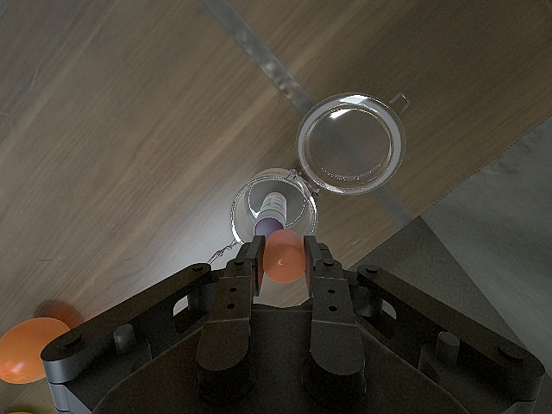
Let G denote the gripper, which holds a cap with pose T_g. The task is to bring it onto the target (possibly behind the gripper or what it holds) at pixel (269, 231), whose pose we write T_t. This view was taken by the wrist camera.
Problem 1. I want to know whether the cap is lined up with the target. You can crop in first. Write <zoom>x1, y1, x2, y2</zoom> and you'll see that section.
<zoom>200, 170, 320, 290</zoom>
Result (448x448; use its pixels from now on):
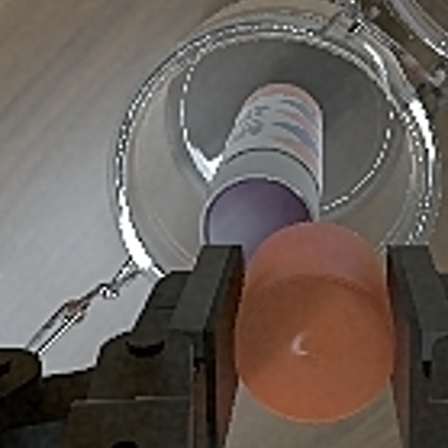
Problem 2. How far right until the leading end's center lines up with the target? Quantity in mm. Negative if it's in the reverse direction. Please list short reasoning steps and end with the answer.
Leading end at (315, 288), target at (258, 230)
Gap along the axis ≈ 18.8 mm
Pushed straight on, it lands at (316, 252)
Its miss has a component of 60.6 px right
Scale that way ≈ 4.77 px/mm
Offset = 60.6 / 4.77 = 12.7 mm
=> -12.7
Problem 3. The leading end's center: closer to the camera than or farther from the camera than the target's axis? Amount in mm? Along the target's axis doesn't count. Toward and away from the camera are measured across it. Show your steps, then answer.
Leading end at (315, 288), target at (258, 230)
Gap along the axis ≈ 18.8 mm
Pushed straight on, it lands at (316, 252)
Its miss has a component of 14.4 px farther from the camera
Scale that way ≈ 4.48 px/mm
Offset = 14.4 / 4.48 = 3.2 mm
=> farther, 3.2 mm
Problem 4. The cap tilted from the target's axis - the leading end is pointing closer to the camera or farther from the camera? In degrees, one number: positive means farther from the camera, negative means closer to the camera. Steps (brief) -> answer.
If it were straight, the cap would be seen about 24° from end-on
It's seen about 24° from end-on
Its tail end leans 24 - 24 = 0°
=> 0
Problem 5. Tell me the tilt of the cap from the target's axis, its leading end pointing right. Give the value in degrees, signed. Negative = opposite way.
0
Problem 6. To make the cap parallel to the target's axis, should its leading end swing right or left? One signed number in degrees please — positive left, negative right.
0
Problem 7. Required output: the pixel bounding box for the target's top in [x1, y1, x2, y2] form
[198, 173, 318, 285]
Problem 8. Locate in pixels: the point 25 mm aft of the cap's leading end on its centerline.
(314, 353)
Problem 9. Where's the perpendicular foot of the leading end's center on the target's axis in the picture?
(250, 265)
